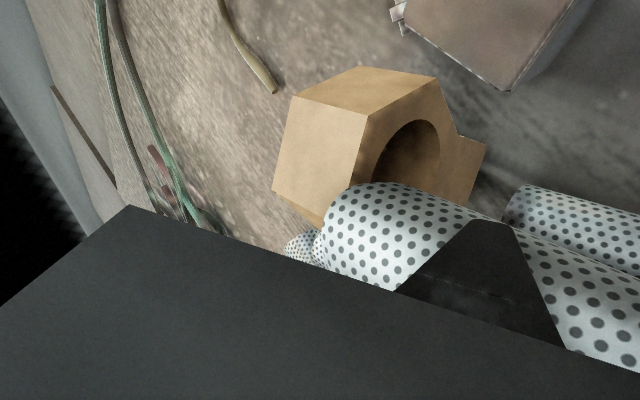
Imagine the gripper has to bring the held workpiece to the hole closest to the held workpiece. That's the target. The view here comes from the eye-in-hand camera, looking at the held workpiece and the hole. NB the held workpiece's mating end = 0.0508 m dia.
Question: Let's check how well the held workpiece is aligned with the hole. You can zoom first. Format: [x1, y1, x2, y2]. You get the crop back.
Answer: [150, 10, 540, 400]
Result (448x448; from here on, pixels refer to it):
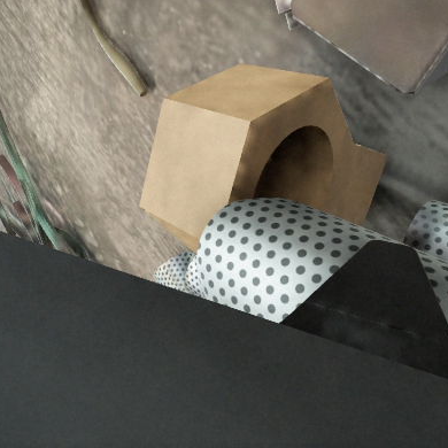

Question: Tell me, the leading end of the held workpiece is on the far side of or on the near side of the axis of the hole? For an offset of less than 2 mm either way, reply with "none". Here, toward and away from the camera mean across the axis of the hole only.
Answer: near side

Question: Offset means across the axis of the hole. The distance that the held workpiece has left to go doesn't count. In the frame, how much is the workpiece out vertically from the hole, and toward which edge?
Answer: 29.9 mm, toward the bottom edge

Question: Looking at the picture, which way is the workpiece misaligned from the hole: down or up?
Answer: Down

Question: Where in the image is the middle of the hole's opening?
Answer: (295, 191)

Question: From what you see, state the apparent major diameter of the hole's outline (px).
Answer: 135

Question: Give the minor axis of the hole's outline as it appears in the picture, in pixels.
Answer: 69

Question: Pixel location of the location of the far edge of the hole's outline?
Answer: (321, 208)

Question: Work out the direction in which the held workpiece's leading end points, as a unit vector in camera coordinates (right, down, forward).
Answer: [-0.67, -0.36, 0.65]

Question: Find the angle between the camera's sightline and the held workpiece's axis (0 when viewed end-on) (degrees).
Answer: 56

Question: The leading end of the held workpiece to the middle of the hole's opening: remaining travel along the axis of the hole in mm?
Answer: 3.0 mm

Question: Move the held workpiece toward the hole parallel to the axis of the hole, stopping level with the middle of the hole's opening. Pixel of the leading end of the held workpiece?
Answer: (233, 250)
